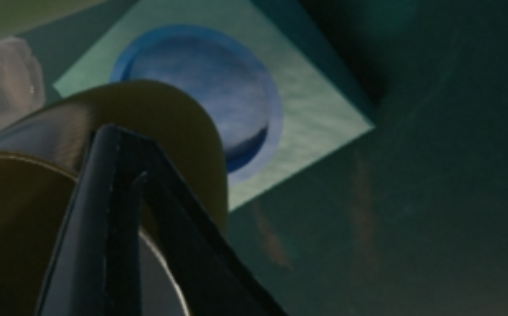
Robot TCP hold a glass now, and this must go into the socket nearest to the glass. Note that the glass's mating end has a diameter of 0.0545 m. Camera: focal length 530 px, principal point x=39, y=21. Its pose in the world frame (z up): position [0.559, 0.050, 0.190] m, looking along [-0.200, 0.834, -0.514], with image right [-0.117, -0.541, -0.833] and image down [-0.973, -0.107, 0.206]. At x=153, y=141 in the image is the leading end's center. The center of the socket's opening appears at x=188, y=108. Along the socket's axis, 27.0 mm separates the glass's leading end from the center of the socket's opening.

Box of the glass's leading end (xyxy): [92, 77, 224, 203]
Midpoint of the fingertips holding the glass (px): x=47, y=225
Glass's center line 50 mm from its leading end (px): x=94, y=222
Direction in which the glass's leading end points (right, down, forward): [0.51, -0.26, 0.82]
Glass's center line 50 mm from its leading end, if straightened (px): x=93, y=218
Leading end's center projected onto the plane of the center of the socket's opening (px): x=176, y=113

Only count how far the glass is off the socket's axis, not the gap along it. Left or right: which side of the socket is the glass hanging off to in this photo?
left

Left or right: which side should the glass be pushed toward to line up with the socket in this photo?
right

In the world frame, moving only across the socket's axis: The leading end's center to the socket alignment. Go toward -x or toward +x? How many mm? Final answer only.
+x, 2.5 mm

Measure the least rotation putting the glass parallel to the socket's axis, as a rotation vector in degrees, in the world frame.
[0, 1, 1]

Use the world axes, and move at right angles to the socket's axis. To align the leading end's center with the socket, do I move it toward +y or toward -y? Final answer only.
-y

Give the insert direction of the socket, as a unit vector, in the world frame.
[0.00, 0.44, -0.90]

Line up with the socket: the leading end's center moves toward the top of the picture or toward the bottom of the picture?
Up

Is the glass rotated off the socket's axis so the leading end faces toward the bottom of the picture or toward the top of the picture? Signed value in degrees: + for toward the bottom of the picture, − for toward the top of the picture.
-1
